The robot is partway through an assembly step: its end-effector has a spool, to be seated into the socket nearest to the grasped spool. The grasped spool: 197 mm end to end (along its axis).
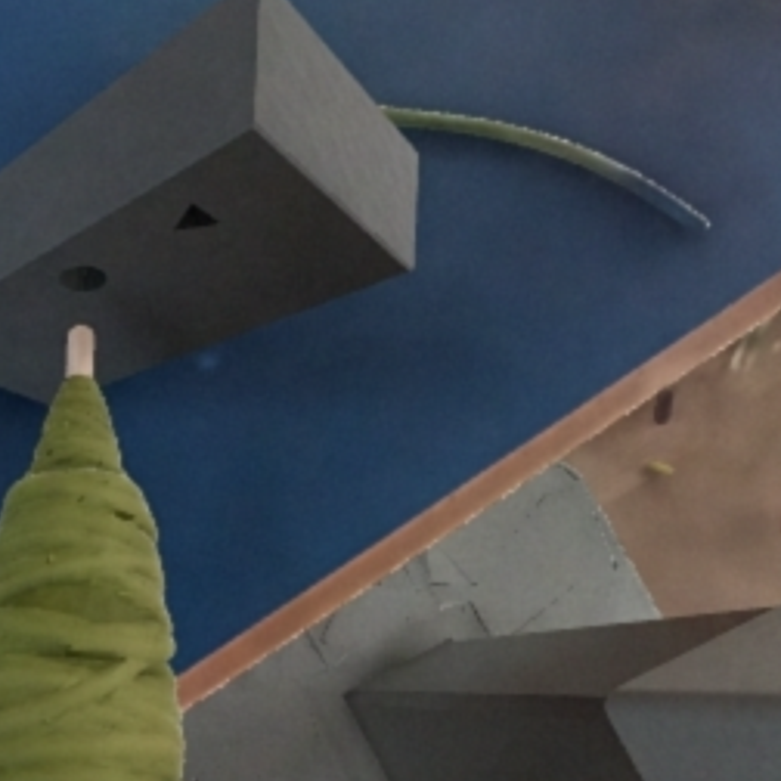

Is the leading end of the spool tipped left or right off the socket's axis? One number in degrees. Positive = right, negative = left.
0

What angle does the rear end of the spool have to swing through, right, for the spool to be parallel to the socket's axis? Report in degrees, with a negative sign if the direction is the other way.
0

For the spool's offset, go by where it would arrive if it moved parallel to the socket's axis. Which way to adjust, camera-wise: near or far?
Far.

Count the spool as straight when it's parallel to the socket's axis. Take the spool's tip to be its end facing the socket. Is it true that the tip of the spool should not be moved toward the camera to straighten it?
No

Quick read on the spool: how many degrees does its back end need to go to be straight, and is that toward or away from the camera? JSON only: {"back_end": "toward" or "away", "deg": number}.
{"back_end": "away", "deg": 13}
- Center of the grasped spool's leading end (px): (81,332)
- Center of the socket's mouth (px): (82,279)
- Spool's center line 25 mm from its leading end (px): (76,466)
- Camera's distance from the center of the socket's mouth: 14.8 cm

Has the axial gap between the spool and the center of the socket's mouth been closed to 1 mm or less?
No
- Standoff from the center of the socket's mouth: 11 mm
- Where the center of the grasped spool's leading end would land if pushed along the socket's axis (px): (83,269)
